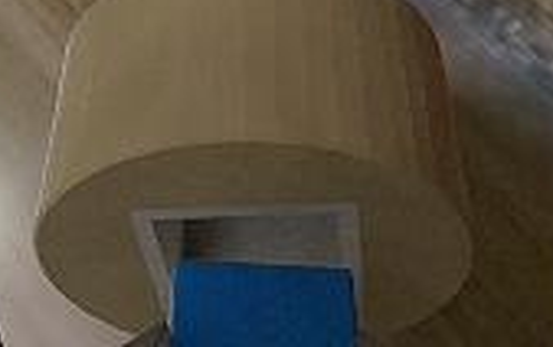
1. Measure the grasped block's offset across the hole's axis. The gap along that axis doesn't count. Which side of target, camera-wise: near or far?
Near.
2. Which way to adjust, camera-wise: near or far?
Far.
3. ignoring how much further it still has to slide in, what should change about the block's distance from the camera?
make it farther
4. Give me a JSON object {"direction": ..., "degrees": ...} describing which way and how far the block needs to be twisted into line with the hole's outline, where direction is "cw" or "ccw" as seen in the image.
{"direction": "ccw", "degrees": 12}
